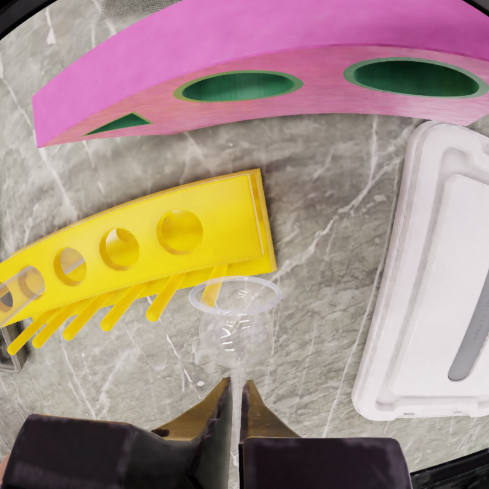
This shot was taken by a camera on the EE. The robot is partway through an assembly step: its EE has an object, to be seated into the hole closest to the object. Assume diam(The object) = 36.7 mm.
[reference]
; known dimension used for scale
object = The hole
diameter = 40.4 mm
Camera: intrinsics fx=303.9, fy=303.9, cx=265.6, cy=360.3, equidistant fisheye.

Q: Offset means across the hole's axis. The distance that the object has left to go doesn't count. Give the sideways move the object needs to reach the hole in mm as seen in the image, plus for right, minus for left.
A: +8 mm
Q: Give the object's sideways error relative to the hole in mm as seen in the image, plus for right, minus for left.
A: -8 mm
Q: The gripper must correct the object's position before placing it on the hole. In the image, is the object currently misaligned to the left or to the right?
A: To the left
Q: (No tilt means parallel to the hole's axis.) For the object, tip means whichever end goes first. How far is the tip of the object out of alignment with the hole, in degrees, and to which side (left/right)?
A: 5.3 degrees, right
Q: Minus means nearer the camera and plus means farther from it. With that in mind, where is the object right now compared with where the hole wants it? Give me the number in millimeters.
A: -10 mm
